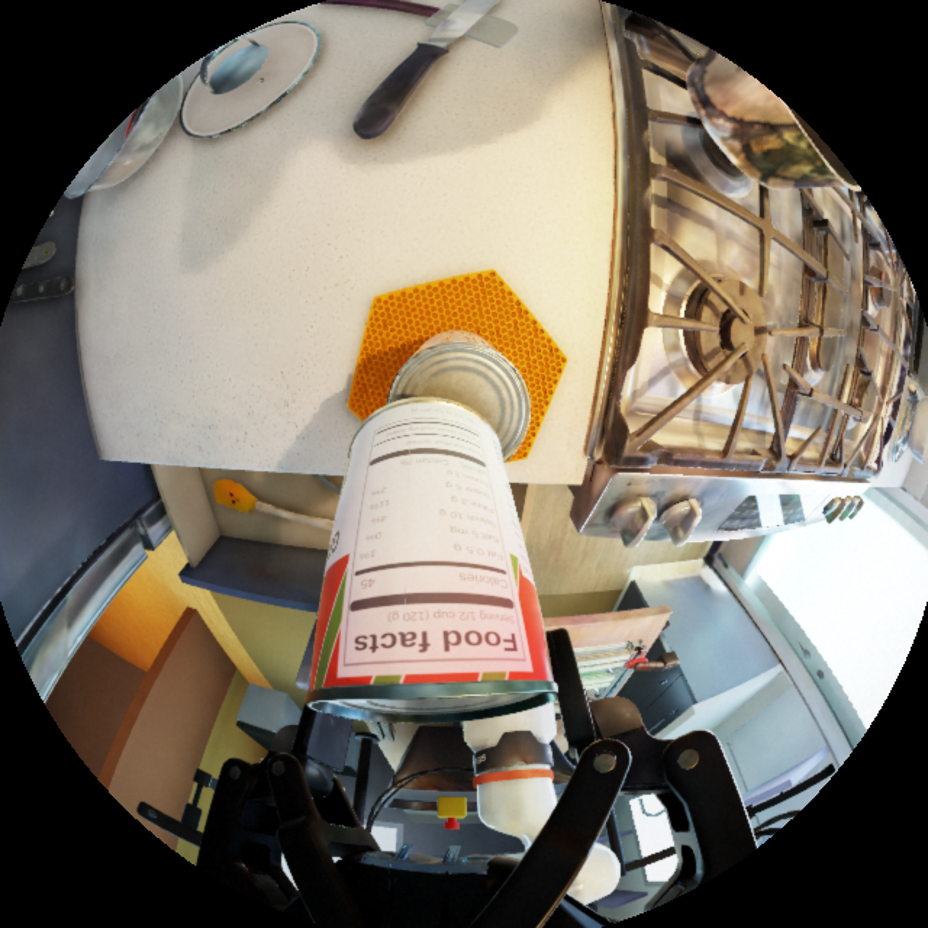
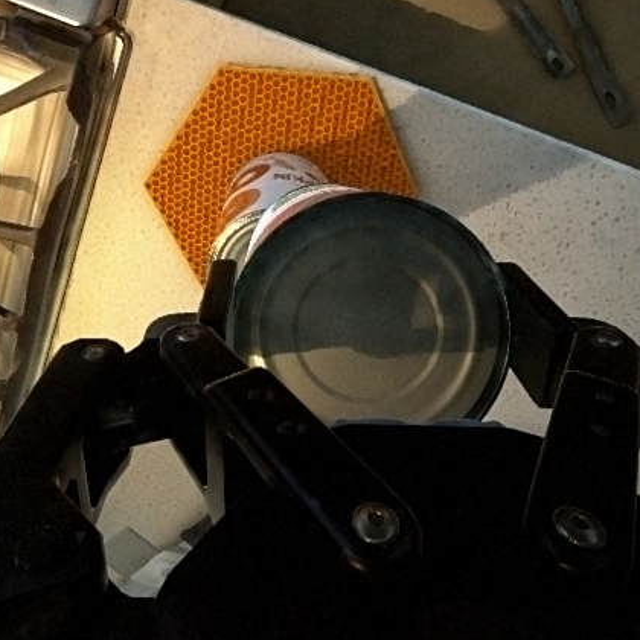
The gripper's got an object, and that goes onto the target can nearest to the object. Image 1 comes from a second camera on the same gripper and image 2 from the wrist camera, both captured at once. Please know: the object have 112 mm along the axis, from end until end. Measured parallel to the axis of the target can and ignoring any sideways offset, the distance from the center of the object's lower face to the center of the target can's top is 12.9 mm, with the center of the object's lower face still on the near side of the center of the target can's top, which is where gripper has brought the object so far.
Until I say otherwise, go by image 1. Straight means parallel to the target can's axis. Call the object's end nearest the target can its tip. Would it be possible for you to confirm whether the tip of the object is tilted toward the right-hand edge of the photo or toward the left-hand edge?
It is tilted toward the left-hand edge.
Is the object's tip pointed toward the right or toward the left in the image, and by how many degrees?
Toward the left, 5°
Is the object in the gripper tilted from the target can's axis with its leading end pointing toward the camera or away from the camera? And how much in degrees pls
toward, 15 degrees
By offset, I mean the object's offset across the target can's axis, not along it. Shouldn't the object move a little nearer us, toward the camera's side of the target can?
Yes
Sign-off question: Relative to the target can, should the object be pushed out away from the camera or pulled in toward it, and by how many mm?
In toward the camera, 22 mm
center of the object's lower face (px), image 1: (425,463)
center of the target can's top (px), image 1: (458,414)
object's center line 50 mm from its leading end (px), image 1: (426,549)
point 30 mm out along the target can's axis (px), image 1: (459,436)
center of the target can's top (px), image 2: (279,278)
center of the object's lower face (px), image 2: (326,263)
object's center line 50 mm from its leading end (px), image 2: (340,285)
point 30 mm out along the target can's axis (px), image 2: (279,309)
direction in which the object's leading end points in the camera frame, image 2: [0.01, -0.06, 1.00]
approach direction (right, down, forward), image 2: [0.03, -0.34, 0.94]
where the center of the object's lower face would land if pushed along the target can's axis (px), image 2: (324,251)
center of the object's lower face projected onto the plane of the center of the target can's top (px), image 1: (427,452)
